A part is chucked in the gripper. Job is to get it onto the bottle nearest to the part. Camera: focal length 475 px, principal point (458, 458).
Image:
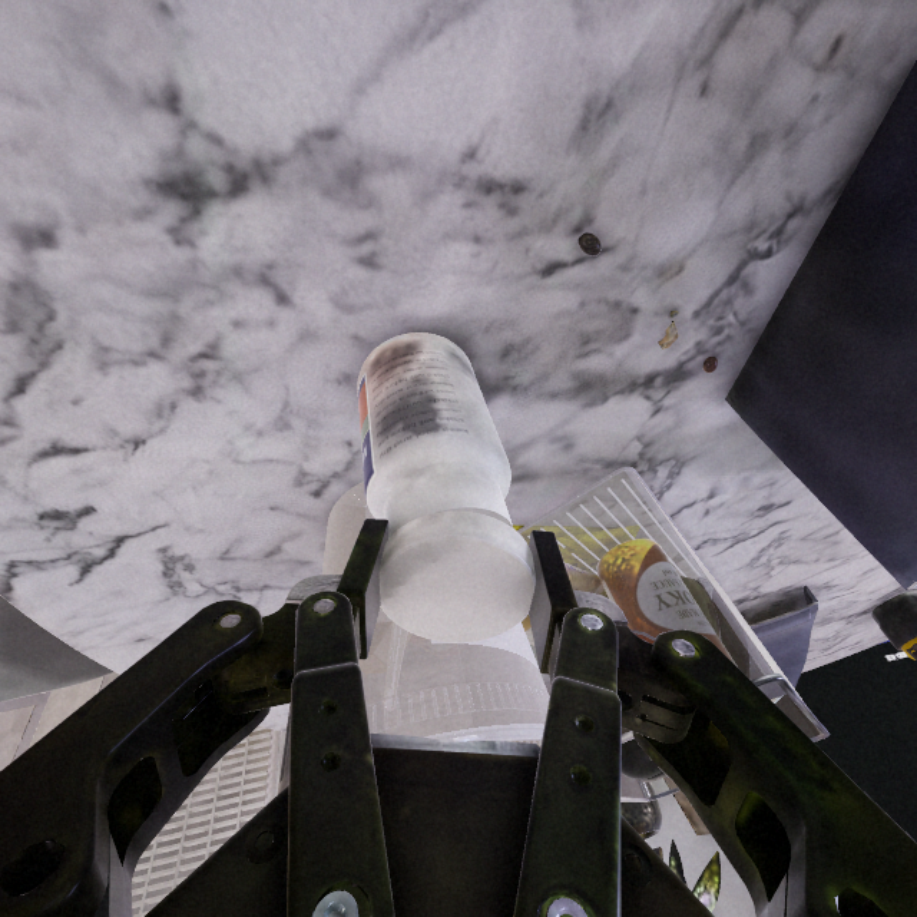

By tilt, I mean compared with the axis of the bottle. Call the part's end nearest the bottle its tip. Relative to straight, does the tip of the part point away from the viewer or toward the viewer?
away
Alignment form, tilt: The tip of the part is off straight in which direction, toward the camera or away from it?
The tip is off straight by 11° away from the camera.
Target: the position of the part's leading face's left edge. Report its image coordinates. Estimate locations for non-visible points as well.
(382, 574)
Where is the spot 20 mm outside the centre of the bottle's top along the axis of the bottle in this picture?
(465, 606)
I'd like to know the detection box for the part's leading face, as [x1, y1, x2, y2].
[380, 510, 533, 616]
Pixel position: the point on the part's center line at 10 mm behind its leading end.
(456, 594)
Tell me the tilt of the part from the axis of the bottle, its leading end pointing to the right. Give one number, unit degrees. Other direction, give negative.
+10
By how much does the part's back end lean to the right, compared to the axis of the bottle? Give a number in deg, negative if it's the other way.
-10
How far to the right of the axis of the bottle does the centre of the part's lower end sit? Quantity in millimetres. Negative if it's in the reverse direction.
0.0
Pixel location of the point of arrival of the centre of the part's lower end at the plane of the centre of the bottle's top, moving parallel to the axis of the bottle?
(452, 548)
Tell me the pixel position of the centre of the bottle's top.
(452, 549)
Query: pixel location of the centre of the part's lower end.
(456, 567)
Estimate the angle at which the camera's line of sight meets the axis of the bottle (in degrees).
56
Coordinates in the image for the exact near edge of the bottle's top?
(444, 509)
